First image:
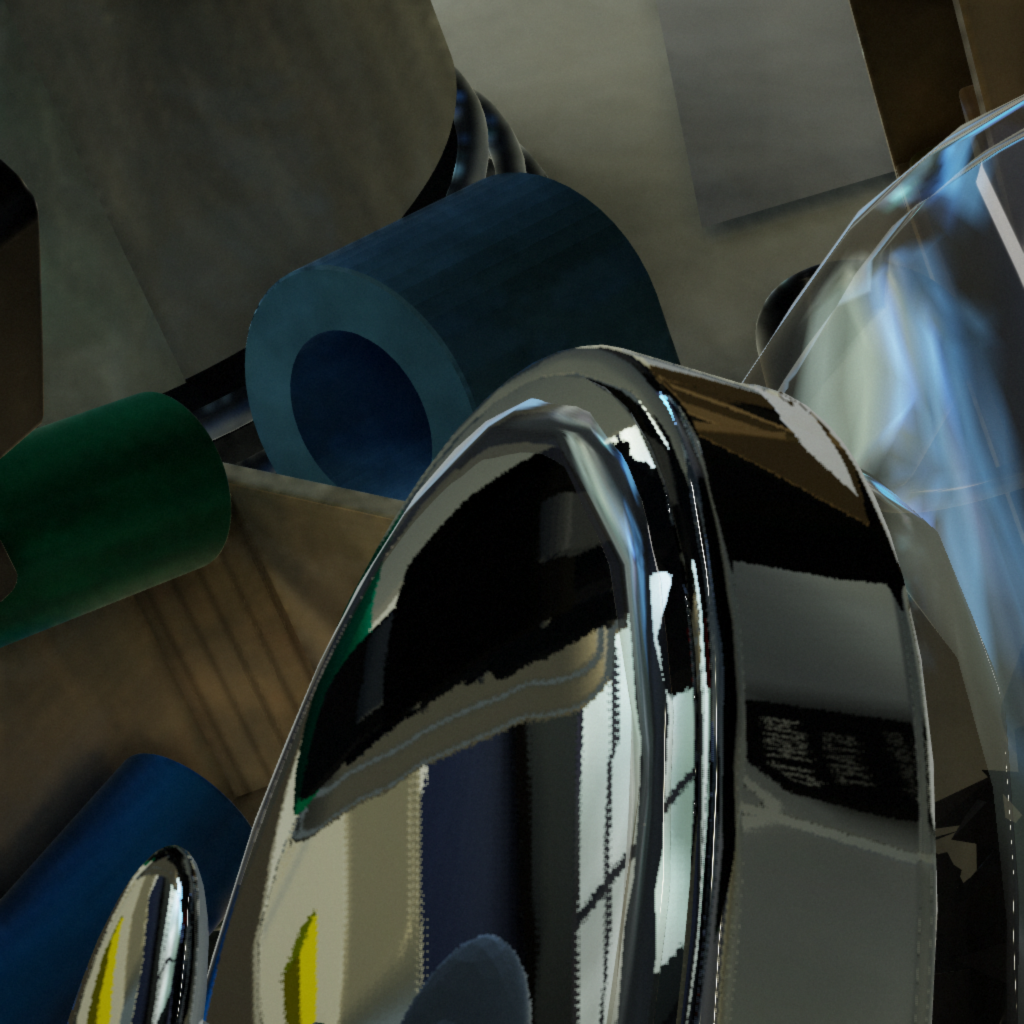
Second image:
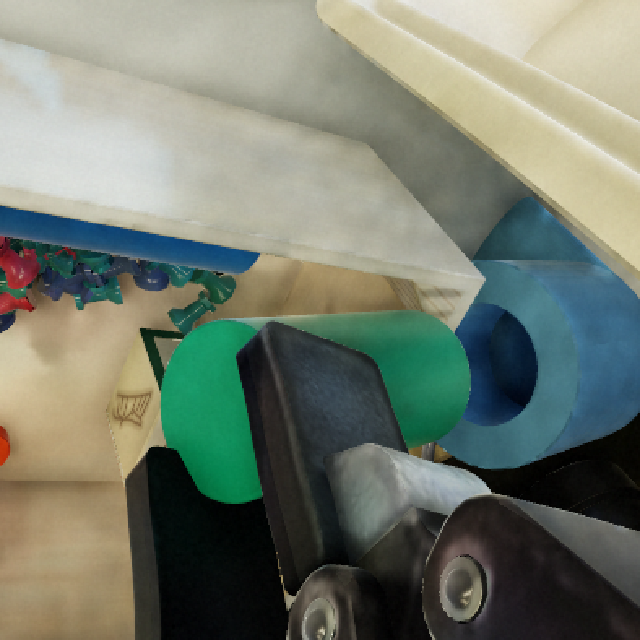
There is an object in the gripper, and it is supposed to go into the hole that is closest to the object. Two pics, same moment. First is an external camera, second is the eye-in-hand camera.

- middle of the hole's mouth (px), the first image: (360, 419)
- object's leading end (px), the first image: (173, 479)
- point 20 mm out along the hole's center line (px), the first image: (272, 467)
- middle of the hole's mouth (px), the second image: (482, 364)
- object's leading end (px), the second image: (411, 376)
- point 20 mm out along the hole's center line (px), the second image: (434, 371)
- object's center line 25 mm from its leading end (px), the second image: (342, 389)
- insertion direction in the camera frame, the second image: [0.64, 0.02, 0.76]
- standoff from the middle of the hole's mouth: 36.3 mm
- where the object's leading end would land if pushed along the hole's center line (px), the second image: (502, 361)
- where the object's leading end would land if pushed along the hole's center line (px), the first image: (337, 391)

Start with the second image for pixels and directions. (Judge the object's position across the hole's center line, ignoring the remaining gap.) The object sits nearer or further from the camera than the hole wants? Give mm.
Nearer, 5.8 mm.

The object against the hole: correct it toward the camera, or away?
away

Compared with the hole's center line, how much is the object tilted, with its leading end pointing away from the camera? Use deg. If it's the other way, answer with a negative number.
7

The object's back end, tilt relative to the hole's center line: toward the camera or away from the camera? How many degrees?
toward, 7°
